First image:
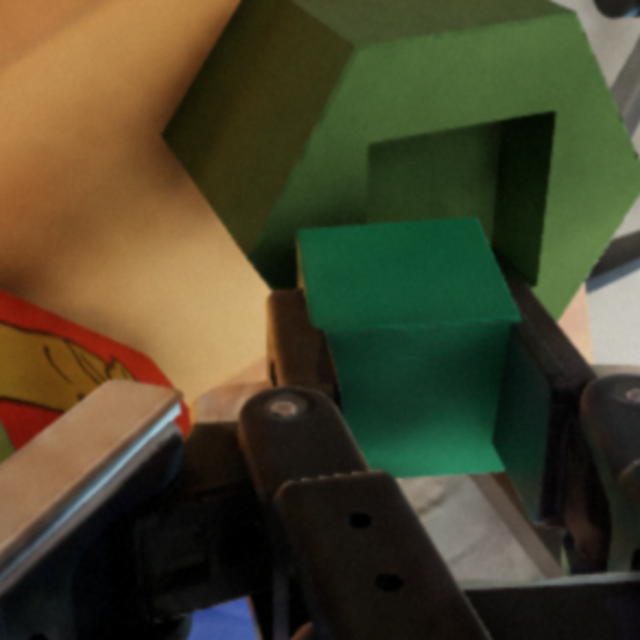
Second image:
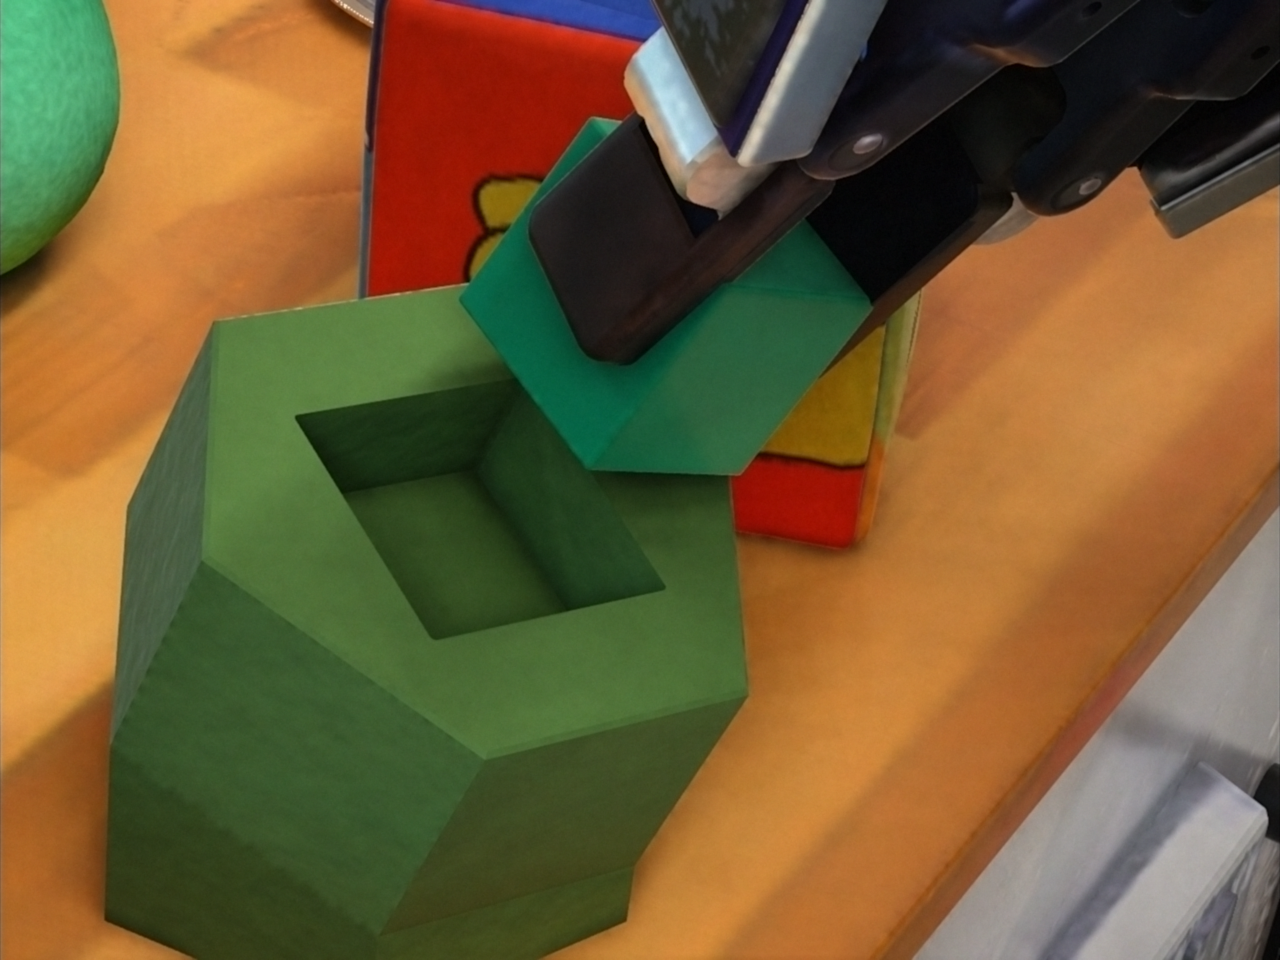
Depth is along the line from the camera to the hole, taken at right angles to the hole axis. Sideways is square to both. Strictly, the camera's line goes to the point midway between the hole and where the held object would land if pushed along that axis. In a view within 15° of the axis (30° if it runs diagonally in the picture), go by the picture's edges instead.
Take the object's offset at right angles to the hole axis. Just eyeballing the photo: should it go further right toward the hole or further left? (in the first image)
It should go further right.

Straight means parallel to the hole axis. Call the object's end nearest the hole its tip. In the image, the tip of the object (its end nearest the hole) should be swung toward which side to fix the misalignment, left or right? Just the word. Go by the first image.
left
